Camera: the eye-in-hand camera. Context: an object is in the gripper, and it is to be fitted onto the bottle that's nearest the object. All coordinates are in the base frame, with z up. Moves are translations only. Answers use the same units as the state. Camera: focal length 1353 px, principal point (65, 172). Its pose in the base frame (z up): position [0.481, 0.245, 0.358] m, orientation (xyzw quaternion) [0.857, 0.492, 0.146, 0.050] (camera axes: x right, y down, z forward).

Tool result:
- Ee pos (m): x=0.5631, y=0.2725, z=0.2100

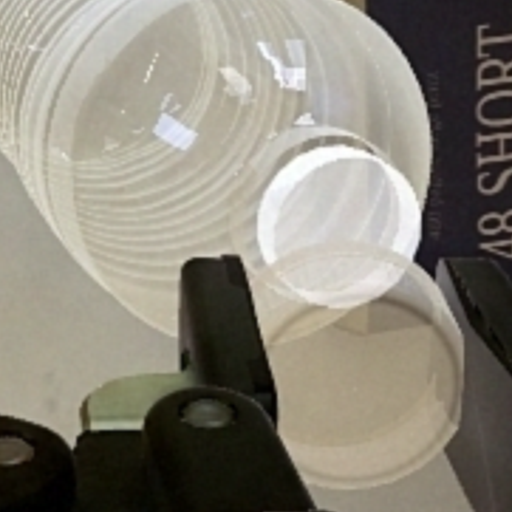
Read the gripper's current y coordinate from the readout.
0.2725
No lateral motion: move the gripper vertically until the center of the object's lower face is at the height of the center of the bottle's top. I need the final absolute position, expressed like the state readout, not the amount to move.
x=0.5631, y=0.2725, z=0.1870
